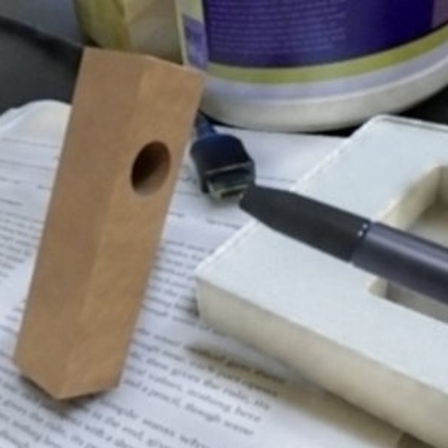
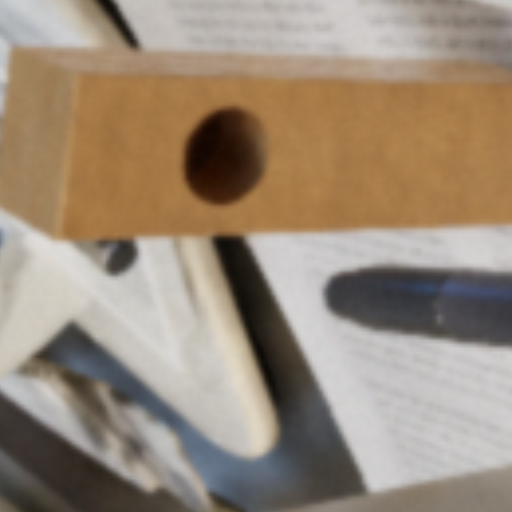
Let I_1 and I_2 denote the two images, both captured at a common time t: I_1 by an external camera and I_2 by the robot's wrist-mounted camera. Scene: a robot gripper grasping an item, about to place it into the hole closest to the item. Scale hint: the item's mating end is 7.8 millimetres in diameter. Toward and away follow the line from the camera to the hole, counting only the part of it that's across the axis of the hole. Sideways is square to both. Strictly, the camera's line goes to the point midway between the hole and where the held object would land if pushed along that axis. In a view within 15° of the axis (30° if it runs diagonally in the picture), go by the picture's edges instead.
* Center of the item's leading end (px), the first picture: (240, 194)
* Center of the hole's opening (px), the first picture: (151, 169)
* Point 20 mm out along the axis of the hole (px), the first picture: (224, 192)
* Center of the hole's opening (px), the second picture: (226, 156)
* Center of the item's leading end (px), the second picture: (334, 293)
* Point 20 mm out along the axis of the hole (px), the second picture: (311, 193)
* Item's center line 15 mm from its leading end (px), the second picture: (421, 301)
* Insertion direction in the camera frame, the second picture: [-0.59, -0.17, 0.79]
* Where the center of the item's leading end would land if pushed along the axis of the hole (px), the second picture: (206, 229)
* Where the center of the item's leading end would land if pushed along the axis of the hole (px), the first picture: (124, 157)
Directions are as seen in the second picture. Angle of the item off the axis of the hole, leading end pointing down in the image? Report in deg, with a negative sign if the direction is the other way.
14
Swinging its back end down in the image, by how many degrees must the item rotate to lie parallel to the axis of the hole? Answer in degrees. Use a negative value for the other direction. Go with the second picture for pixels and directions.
14
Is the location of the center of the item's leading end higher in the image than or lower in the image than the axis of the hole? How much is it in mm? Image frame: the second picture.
9.8 mm lower
